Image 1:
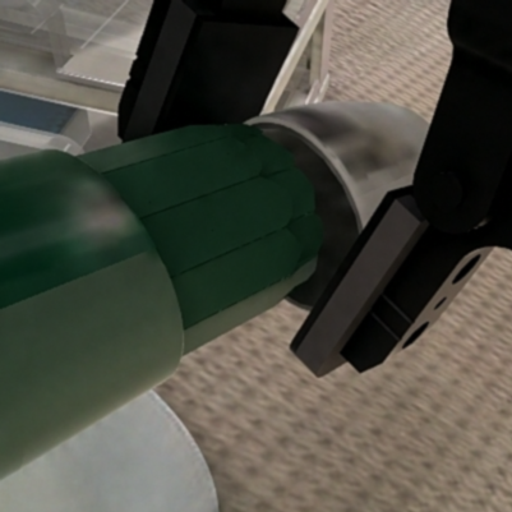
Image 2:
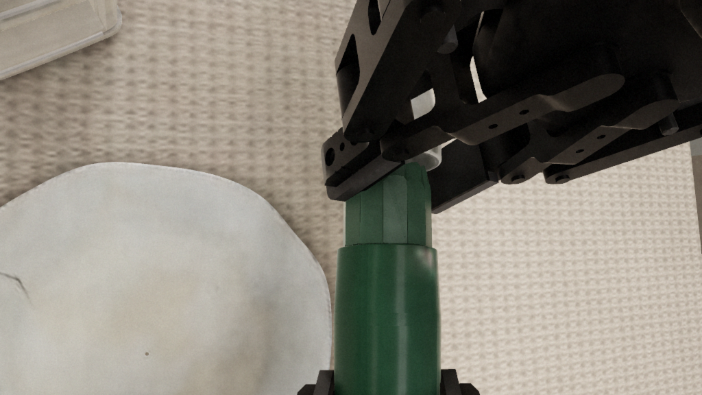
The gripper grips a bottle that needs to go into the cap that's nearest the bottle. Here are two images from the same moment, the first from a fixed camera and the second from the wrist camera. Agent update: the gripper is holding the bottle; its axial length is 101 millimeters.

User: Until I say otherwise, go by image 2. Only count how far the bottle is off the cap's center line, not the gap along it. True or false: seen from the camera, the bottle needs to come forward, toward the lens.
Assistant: False

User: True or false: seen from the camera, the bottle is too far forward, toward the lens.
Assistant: True

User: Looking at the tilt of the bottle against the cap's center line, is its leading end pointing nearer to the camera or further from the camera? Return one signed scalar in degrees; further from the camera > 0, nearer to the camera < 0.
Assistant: 0
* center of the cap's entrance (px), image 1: (290,222)
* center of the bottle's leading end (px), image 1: (264,206)
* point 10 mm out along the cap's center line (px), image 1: (248,241)
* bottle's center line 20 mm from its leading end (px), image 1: (167,245)
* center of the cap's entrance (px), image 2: (391,163)
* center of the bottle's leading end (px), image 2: (386,168)
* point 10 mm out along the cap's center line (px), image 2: (391,187)
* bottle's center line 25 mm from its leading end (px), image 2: (387,233)
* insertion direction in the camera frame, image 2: [0.01, -0.98, 0.22]
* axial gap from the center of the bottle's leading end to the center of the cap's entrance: 3 mm
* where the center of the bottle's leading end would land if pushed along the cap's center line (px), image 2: (386,160)
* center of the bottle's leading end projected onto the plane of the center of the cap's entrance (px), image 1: (279,200)

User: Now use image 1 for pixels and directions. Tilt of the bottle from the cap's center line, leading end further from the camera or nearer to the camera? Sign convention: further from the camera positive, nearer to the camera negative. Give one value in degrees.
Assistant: 0

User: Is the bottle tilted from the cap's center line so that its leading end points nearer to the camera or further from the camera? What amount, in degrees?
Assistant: 0 degrees
